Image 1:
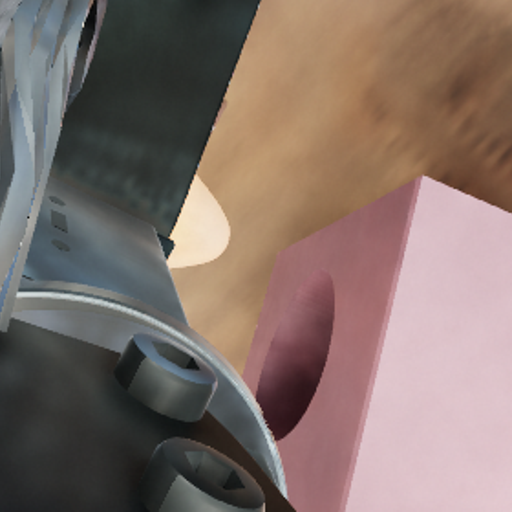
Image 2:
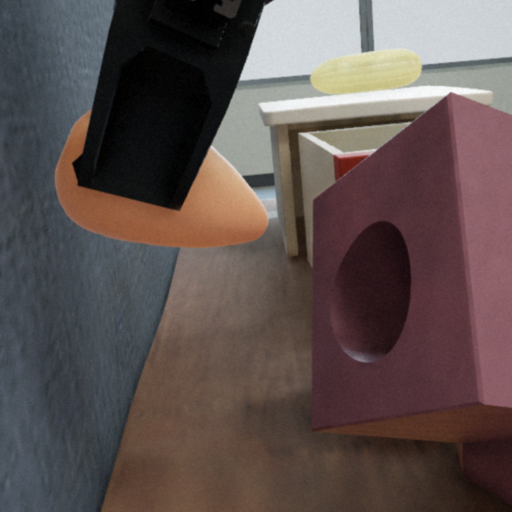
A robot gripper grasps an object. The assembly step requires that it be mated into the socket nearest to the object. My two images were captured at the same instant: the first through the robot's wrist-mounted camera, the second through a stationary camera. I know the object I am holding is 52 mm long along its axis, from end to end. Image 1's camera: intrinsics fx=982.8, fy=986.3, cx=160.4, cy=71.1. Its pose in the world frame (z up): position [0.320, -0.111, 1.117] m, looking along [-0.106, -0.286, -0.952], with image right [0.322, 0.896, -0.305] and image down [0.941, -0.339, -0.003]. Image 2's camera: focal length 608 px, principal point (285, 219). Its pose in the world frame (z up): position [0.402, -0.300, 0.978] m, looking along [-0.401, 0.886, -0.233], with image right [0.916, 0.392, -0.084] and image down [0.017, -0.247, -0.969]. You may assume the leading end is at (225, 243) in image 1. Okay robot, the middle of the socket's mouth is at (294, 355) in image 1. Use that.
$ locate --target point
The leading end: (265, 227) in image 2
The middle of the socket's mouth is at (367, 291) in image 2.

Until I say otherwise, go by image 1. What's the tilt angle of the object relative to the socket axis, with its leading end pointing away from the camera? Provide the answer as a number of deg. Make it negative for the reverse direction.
9
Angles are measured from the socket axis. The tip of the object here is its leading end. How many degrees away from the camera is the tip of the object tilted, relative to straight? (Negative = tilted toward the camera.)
9°
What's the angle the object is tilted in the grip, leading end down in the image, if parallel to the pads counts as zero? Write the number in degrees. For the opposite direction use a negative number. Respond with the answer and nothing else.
-2
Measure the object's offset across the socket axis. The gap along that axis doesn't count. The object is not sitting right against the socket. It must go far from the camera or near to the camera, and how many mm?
Far from the camera, by 13 mm.
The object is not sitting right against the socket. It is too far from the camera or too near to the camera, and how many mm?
Too near to the camera, by 13 mm.
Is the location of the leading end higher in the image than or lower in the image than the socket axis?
higher
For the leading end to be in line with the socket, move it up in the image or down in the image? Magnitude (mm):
down, 14 mm
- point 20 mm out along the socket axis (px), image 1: (202, 317)
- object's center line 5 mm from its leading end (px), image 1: (202, 233)
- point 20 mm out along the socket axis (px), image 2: (297, 278)
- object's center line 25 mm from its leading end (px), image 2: (176, 191)
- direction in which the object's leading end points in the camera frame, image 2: [0.86, 0.35, 0.36]
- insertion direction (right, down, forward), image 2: [0.89, 0.21, 0.41]
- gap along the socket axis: 24 mm
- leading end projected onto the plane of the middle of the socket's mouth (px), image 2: (344, 245)
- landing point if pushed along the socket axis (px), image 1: (341, 292)
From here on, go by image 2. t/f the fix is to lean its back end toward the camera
true
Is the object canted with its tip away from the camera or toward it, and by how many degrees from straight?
Tip toward the camera, 2°
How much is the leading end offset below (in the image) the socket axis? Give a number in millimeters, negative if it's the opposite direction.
-11
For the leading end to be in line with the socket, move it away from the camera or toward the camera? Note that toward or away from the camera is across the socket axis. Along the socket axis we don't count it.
toward
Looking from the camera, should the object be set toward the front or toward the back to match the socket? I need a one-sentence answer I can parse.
It should be set toward the front.
